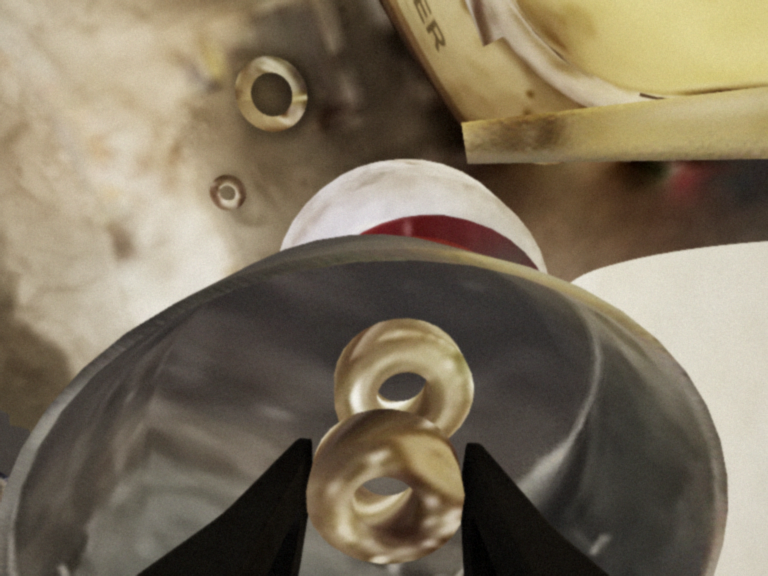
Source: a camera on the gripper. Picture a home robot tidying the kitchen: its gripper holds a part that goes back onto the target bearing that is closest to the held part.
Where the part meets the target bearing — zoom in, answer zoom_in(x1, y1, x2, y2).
zoom_in(190, 230, 520, 560)
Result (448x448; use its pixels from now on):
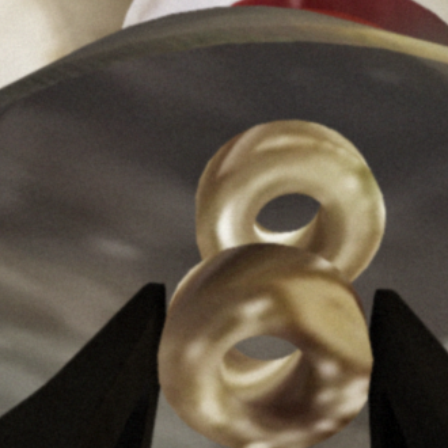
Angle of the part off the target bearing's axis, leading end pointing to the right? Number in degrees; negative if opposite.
8
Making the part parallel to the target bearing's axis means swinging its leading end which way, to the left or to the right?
left
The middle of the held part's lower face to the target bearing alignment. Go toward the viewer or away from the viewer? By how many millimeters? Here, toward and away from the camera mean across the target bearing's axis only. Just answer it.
toward, 0.4 mm
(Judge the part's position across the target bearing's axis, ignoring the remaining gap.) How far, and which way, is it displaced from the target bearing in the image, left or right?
8.5 mm left
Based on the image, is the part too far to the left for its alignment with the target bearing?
Yes
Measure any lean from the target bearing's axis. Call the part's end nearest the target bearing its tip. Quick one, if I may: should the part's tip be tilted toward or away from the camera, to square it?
Toward
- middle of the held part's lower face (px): [266, 327]
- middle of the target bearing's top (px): [291, 226]
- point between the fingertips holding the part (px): [267, 317]
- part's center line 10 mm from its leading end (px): [264, 371]
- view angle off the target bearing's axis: 33°
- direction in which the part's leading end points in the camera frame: [0.04, -0.34, 0.94]
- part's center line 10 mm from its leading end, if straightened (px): [273, 371]
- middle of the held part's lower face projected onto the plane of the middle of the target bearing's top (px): [252, 236]
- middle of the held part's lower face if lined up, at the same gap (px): [315, 315]
